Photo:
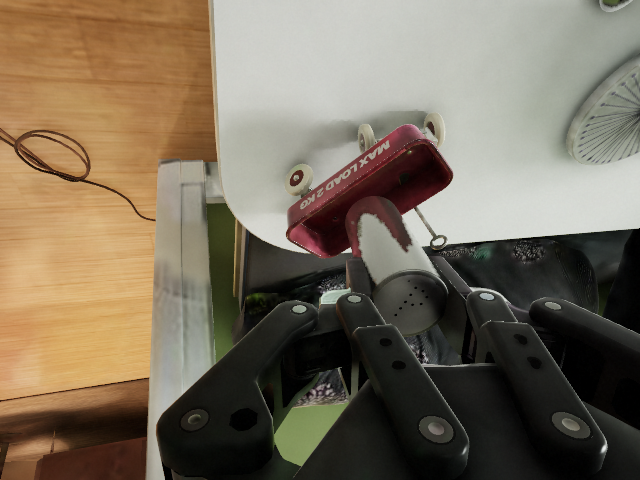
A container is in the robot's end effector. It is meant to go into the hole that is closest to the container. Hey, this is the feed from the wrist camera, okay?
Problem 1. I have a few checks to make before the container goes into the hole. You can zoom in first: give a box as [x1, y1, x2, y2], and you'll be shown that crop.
[150, 50, 540, 440]
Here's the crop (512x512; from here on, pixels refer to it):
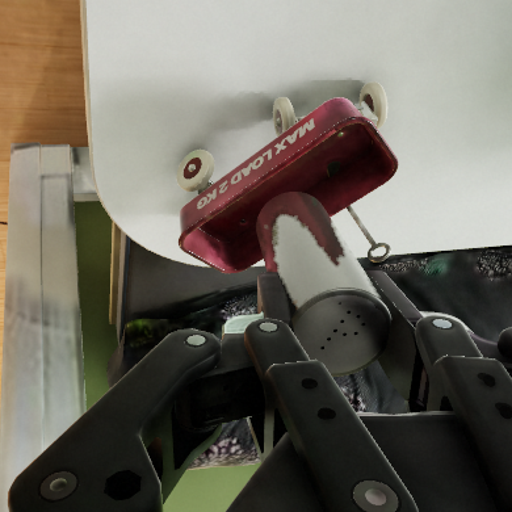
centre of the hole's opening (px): (286, 207)
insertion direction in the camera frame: [-0.22, -0.78, 0.58]
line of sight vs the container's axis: 25 degrees
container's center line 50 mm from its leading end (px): (316, 281)
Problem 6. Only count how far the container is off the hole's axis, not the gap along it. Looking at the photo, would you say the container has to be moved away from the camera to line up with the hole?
Yes
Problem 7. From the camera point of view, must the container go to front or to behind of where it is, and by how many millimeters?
To behind, 2 mm
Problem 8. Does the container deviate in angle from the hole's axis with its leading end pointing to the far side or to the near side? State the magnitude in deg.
far side, 29 degrees
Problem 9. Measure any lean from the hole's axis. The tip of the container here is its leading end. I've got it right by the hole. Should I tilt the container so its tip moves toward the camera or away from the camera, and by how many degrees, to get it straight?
Tip toward the camera, 29°
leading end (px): (291, 225)
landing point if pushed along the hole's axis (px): (283, 205)
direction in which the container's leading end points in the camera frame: [-0.05, -0.44, 0.90]
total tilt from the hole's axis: 29 degrees
